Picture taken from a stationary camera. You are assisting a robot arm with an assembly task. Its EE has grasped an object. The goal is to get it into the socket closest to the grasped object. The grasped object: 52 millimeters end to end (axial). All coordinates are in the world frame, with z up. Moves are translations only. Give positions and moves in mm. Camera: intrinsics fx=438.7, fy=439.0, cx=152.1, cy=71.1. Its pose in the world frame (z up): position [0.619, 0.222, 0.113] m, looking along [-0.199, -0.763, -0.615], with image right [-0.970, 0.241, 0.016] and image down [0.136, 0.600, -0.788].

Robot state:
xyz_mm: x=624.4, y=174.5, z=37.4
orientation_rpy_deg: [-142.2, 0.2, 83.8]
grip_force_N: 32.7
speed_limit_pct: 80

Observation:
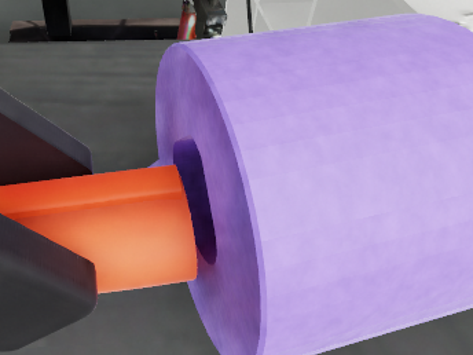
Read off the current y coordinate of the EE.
174.5
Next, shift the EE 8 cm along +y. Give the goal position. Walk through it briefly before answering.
Now at x=624.4, y=174.5, z=37.4
Move by x=0.0, y=80.0, z=0.0
x: 624.4 + 0.0 = 624.4
y: 174.5 + 80.0 = 254.5
z: 37.4 + 0.0 = 37.4
So: x=624.4, y=254.5, z=37.4
